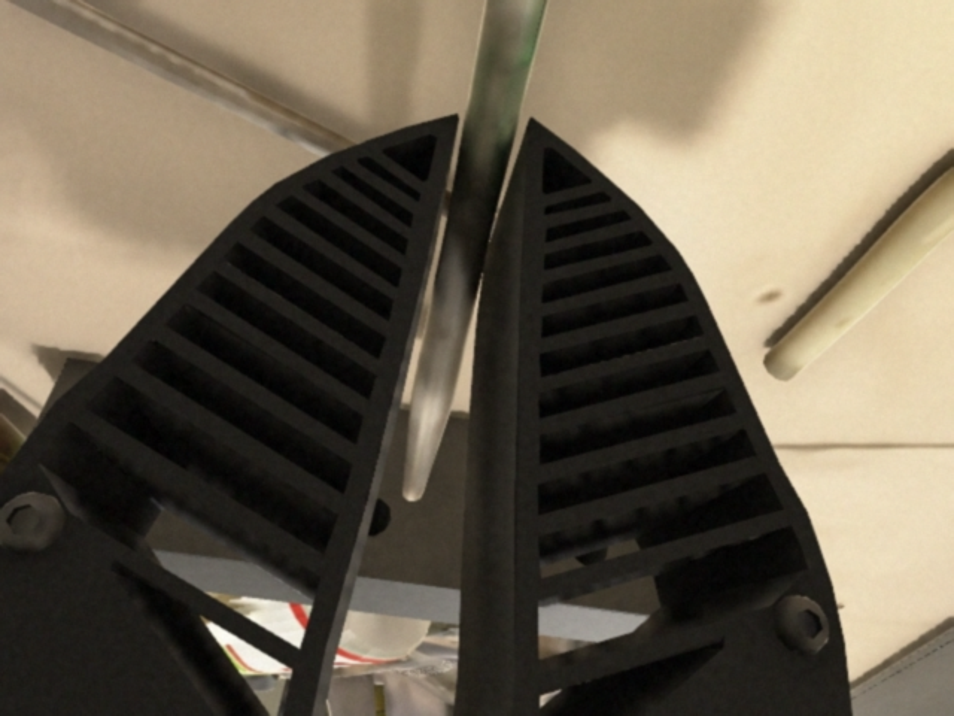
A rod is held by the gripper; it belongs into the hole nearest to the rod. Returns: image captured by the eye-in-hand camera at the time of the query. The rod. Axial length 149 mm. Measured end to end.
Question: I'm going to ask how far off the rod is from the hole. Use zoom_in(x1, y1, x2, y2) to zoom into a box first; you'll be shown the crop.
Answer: zoom_in(270, 360, 540, 630)
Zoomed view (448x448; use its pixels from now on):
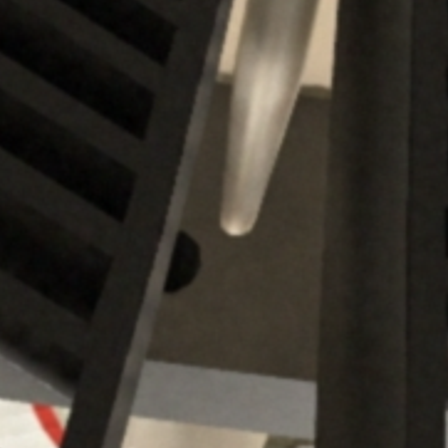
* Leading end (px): (237, 218)
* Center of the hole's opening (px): (168, 260)
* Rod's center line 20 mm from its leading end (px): (253, 143)
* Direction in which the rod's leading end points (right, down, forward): [-0.16, 0.54, 0.83]
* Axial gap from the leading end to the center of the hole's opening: 28.9 mm
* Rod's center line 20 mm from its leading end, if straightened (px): (254, 143)
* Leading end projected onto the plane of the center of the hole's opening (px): (219, 299)

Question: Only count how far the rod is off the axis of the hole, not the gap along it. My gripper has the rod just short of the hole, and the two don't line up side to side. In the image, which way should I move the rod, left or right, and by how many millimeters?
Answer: Left, 7.7 mm

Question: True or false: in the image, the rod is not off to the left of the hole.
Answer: True

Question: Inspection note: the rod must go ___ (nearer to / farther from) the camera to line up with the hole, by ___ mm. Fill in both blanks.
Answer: Farther from, 4.4 mm

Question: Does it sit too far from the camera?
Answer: No.

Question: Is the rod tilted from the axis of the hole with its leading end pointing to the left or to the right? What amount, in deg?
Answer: 0°

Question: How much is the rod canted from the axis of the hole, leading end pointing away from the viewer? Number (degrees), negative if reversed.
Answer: 0
